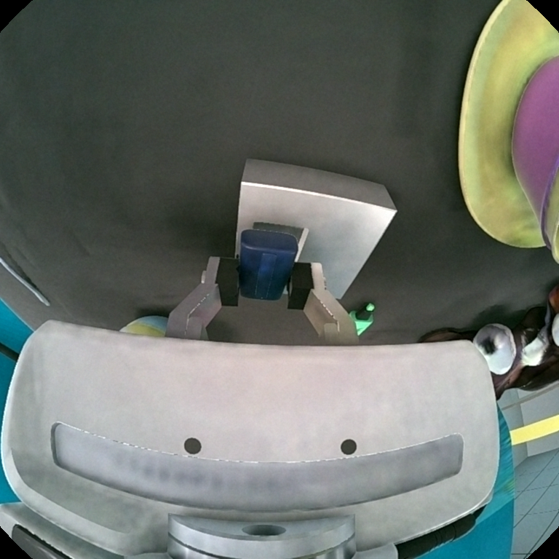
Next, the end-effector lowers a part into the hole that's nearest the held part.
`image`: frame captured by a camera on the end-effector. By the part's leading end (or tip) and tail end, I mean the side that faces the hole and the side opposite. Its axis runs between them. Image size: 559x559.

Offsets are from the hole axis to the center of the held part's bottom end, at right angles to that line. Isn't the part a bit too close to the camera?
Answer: Yes
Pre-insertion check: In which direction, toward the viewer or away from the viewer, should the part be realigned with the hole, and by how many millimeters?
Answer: Away from the viewer, 3 mm
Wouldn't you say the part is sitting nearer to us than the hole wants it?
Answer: Yes
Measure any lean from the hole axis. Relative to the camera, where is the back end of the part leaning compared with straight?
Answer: Toward the camera
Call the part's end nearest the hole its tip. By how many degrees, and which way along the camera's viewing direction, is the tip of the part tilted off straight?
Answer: 2° away from the camera
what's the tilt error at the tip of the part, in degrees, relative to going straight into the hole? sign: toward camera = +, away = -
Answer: -2°
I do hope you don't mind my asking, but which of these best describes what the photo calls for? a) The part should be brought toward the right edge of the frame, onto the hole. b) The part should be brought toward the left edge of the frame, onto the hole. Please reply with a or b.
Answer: a
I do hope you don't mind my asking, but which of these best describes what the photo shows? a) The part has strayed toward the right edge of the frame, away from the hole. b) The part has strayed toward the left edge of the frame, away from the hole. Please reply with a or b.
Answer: b
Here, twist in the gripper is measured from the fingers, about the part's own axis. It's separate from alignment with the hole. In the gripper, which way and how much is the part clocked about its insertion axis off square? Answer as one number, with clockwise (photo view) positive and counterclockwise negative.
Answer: 3°
